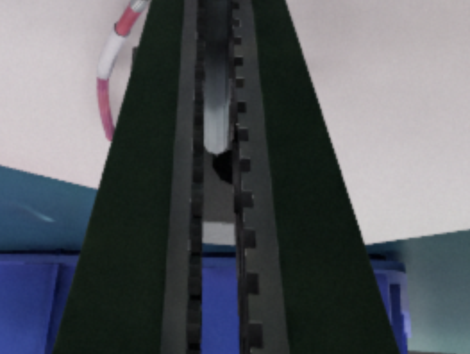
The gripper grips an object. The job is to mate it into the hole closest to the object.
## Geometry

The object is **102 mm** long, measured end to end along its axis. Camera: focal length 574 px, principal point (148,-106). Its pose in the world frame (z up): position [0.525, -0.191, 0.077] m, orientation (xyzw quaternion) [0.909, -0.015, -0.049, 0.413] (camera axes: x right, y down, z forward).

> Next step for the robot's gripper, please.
Tilt the object's tail end 7.8° towards the camera, pivoting on its leading end. Shift the object 5.0 mm right. Then slide it straight in.
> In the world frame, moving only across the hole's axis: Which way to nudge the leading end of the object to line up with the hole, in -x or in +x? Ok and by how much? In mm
+x, 4.9 mm
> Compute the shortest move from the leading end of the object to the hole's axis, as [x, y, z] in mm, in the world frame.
[4.9, 0.0, 0.5]
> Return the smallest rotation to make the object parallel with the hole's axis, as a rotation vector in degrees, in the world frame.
[8, 0, -1]
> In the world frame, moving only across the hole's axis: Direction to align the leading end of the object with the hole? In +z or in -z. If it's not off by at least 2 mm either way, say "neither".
neither
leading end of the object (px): (215,144)
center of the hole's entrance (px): (235,160)
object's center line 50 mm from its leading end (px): (217,7)
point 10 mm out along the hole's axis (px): (237,146)
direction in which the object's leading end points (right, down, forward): [0.07, 0.76, 0.65]
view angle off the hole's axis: 16.8°
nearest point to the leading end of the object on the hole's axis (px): (237,147)
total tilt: 8.0°
